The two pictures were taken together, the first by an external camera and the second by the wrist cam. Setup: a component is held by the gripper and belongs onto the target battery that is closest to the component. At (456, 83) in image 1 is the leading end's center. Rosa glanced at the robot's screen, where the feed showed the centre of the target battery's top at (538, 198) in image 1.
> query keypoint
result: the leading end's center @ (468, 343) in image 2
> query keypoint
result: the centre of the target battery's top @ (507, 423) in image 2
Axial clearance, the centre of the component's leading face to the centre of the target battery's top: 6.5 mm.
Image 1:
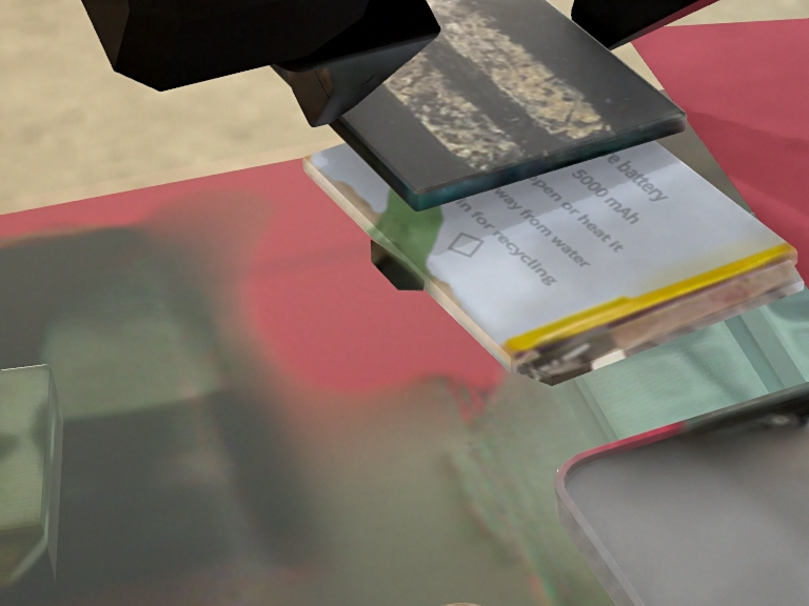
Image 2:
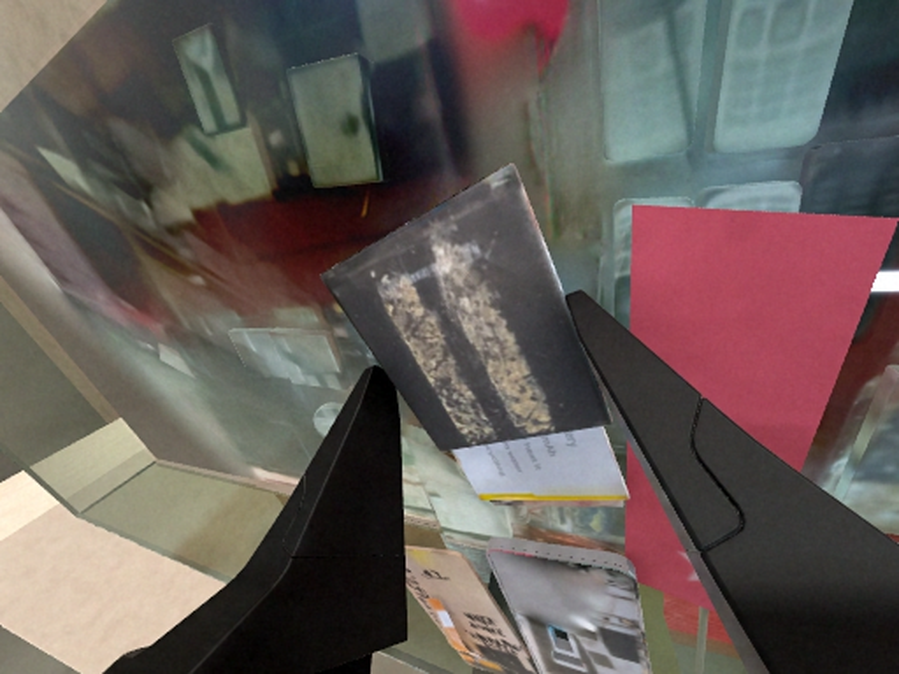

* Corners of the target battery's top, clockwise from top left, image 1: (296, 154), (562, 64), (802, 246), (510, 359)
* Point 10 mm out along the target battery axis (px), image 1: (536, 153)
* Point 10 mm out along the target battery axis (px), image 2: (502, 444)
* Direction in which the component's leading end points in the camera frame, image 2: [0.25, -0.48, 0.84]
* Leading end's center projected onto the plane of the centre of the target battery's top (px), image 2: (473, 333)
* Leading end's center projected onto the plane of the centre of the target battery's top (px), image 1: (458, 111)
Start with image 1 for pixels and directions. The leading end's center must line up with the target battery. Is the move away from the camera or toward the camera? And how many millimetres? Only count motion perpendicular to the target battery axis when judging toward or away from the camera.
Toward, 34.5 mm
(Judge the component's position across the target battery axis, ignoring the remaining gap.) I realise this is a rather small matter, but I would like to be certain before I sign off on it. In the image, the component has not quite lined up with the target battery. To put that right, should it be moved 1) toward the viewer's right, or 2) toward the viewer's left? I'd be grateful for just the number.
1
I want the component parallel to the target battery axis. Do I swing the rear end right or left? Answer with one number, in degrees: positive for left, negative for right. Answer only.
4
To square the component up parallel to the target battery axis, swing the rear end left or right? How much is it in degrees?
Left, 4°
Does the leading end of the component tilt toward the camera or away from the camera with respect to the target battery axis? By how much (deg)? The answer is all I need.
Away, 1°
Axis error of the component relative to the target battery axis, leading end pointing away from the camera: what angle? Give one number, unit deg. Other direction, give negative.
1
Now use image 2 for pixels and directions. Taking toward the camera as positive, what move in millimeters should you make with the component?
-31.1 mm
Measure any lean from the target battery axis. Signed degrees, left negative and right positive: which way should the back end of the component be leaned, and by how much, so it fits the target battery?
-5°
